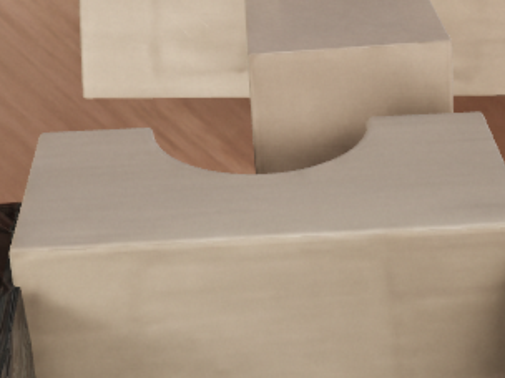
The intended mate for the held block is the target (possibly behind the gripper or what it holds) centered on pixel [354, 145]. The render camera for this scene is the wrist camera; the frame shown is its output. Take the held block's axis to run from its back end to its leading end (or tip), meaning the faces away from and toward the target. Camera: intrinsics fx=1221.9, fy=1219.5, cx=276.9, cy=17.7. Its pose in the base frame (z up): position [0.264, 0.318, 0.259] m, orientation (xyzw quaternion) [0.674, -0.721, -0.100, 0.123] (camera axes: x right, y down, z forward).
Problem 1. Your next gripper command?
Swing the held block's back end 5.9° nearer to the camera, pivoting on its leading end. Move the held block 14.0 mm to the right and 5.8 mm nearer to the camera. Then guide it straight on.
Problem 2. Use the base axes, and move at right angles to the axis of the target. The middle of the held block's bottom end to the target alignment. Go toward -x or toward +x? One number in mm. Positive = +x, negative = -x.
7.1
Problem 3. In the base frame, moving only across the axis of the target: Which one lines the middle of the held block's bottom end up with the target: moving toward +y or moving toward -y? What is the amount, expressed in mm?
-y, 13.4 mm
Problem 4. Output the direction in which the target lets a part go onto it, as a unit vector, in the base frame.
[0.00, 0.00, -1.00]
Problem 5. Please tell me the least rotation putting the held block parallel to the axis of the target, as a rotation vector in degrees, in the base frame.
[0, 6, 0]
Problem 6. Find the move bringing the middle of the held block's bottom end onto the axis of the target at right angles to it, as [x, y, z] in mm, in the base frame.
[7.1, -13.4, 0.0]
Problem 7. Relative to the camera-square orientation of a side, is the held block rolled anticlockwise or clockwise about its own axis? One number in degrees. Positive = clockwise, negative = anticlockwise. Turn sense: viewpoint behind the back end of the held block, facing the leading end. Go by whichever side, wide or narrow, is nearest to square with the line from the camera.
1.8
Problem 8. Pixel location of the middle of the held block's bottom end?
(265, 210)
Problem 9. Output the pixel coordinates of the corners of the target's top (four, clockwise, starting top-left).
(244, 53), (454, 38), (458, 231), (258, 246)
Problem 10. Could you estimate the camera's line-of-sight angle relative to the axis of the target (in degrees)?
24.8°
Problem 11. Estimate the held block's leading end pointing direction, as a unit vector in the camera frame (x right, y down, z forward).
[-0.05, -0.41, 0.91]
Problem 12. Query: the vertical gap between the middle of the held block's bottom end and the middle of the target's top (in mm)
4.3 mm
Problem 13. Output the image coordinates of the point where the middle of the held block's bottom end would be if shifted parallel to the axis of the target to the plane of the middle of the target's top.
(264, 196)
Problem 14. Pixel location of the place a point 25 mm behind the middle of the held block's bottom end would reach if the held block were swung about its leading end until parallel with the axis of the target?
(272, 304)
